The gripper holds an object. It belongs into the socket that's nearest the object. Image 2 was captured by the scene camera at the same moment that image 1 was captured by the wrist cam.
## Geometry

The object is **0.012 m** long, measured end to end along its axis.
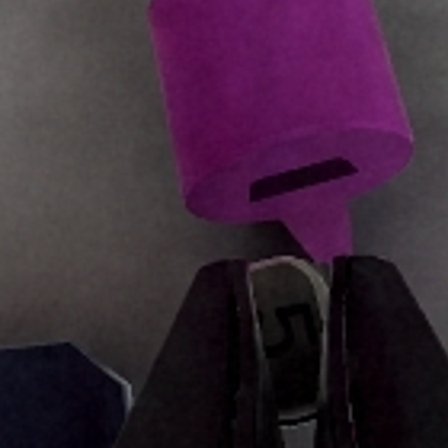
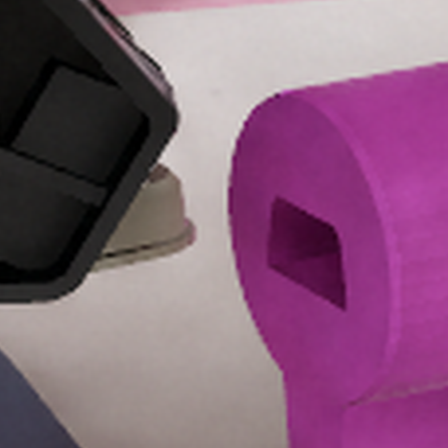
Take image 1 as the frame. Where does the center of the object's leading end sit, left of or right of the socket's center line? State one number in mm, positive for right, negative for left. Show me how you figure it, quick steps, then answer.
Leading end at (266,255), socket at (300,178)
Gap along the axis ≈ 6.2 mm
Pushed straight in, it lands at (249,176)
Its miss has a component of 49.8 px left
Scale that way ≈ 12.63 px/mm
Offset = 49.8 / 12.63 = 3.9 mm
So: -3.9
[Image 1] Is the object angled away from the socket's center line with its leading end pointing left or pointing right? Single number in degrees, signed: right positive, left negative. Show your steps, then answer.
Leading end at (266,255)
10 mm back along its center line: (298,396)
If it were straight, that would be at (297,395)
The difference has a component of 0.0 px left
At about 14.06 px/mm, that's 0.0 / 14.06 = 0.0 mm
Its rear end leans asin(0.0 / 10) = 0° that way
So: 0
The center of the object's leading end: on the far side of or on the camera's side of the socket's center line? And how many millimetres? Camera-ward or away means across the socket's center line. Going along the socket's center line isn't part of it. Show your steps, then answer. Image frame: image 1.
Image 1: leading end at (266,255), socket at (300,178)
Image 2: leading end at (180,191), socket at (305,250)
Let g be the gap along the axis, d the offset away from image 1's camera, and s the offset to the right in image 1
s ≈ -3.9 mm
In image 1 it looks 4.8 mm out along the axis: 0.95 g + 0.31 d + 0.01 s = 4.8
In image 2 it looks -4.9 mm across the axis (down is positive): 0.9 d + 0.44 s = -4.9
Solving: g = 6.2 mm, d = -3.5 mm
So: Camera's side, 3.5 mm
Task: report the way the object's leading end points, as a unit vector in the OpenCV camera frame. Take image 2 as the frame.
[0.94, -0.19, 0.28]
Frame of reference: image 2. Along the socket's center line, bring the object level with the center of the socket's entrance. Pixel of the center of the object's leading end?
(273,174)
